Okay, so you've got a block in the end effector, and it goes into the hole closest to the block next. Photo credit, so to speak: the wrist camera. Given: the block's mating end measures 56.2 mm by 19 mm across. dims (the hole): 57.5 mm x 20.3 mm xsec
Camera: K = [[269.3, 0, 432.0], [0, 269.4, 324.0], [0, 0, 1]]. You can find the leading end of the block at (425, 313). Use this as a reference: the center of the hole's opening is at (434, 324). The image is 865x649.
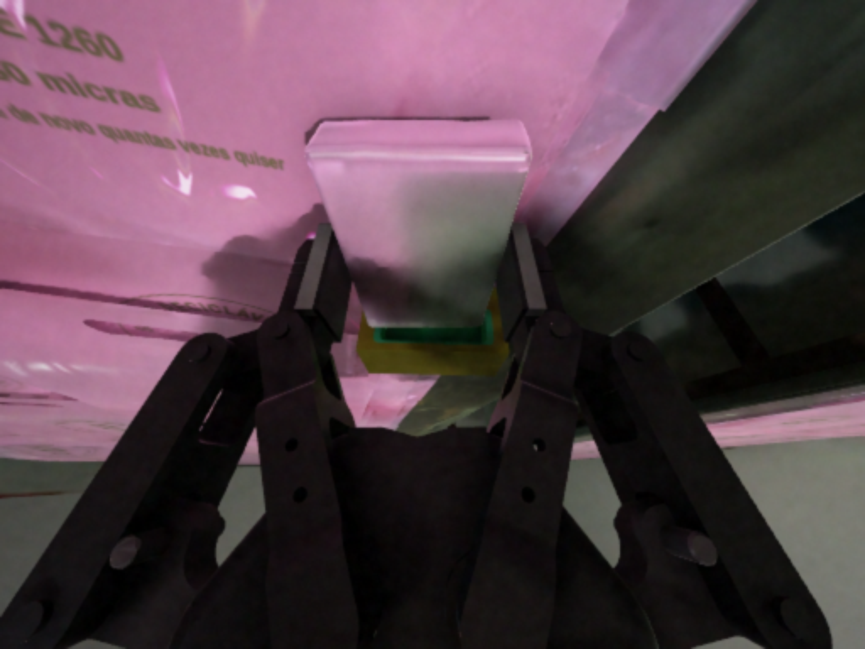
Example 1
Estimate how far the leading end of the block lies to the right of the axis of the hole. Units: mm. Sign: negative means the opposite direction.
-4.6
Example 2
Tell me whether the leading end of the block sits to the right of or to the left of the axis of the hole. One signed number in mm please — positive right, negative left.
-4.6
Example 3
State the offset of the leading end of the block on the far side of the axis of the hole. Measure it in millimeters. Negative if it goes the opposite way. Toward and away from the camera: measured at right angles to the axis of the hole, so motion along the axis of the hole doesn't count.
-0.6
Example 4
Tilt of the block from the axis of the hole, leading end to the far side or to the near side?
Near side
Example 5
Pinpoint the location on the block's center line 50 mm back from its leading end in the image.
(422, 231)
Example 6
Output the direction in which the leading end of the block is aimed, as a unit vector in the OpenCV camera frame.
[0.00, 0.54, 0.84]
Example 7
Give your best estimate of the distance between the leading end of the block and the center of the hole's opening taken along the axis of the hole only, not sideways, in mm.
12.9 mm
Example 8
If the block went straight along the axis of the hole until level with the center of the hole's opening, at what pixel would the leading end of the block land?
(425, 325)
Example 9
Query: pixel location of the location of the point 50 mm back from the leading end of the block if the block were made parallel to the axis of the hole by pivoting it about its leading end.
(424, 236)
